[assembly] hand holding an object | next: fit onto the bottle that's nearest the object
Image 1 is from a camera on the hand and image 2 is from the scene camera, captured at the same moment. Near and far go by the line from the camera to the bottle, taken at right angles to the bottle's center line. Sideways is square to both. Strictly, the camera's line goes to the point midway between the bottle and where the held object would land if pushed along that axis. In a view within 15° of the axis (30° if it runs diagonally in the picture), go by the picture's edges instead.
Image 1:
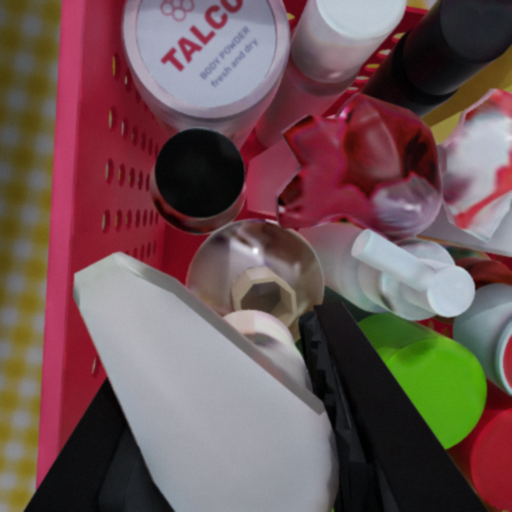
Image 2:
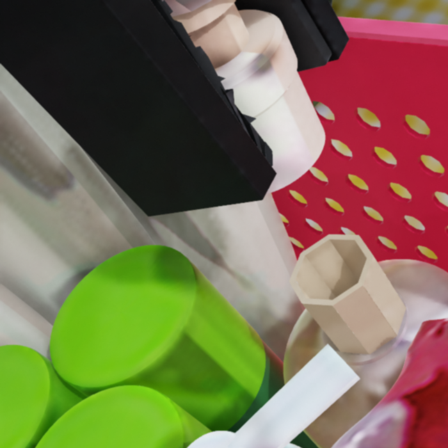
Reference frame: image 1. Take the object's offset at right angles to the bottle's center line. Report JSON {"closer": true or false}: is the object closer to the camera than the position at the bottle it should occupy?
{"closer": false}
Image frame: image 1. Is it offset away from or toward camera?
Away
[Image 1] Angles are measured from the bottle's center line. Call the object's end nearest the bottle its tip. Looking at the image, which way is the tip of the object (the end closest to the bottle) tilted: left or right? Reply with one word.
right
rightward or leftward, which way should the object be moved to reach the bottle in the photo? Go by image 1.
rightward
